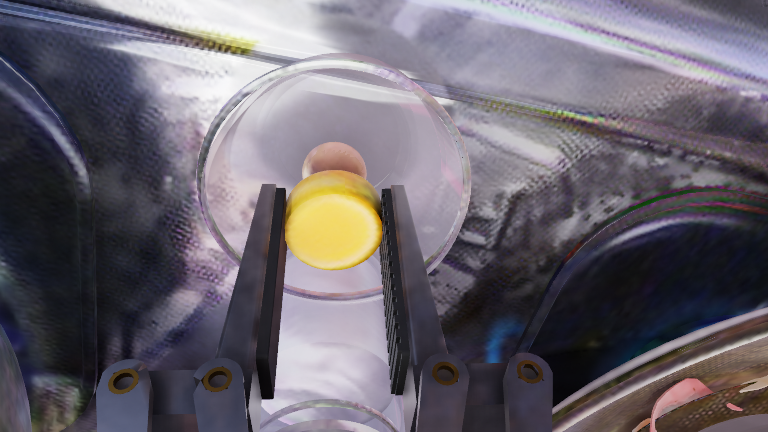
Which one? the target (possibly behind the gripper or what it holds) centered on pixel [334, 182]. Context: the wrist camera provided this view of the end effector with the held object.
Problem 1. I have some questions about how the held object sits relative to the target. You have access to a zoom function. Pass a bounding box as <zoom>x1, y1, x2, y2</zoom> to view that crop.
<zoom>260, 100, 410, 250</zoom>
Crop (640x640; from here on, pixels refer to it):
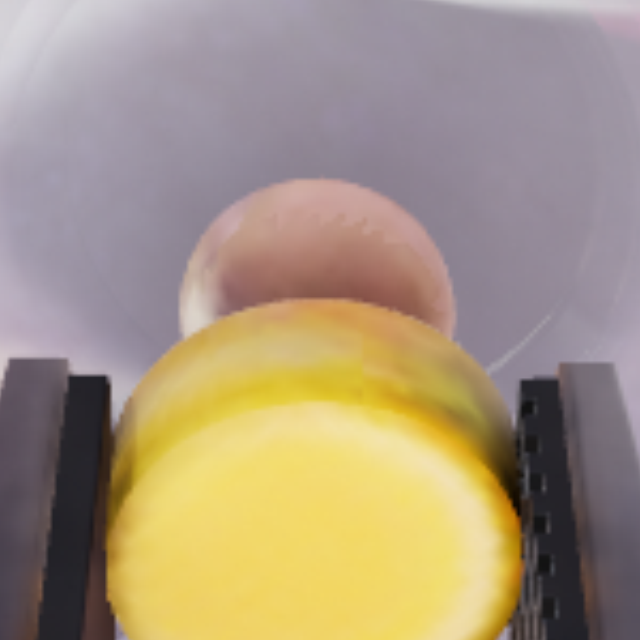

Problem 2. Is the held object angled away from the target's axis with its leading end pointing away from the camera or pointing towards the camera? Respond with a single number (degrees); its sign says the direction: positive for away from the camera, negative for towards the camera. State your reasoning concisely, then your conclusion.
If it were straight, the held object would be seen about 31° from end-on
It's seen about 35° from end-on
Its back end leans 35 - 31 = 4° away from the camera, so its leading end points towards the camera
Final answer: -4

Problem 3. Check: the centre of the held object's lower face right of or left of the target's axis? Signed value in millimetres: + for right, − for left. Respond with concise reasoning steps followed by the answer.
Leading end at (315, 463), target at (319, 352)
Gap along the axis ≈ 19.4 mm
Pushed straight on, it lands at (319, 349)
Its miss has a component of 0.2 px right
Scale that way ≈ 11.62 px/mm
Offset = 0.2 / 11.62 = 0.0 mm
Final answer: 0.0

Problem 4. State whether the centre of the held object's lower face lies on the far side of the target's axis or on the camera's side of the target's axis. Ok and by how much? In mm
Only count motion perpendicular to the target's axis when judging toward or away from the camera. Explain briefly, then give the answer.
Leading end at (315, 463), target at (319, 352)
Gap along the axis ≈ 19.4 mm
Pushed straight on, it lands at (319, 349)
Its miss has a component of 3.2 px towards the camera
Scale that way ≈ 10.25 px/mm
Offset = 3.2 / 10.25 = 0.3 mm
Final answer: Camera's side, 0.3 mm

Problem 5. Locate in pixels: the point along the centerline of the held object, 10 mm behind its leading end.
(313, 538)

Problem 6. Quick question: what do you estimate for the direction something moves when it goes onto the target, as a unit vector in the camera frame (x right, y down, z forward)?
[-0.06, -0.52, 0.85]
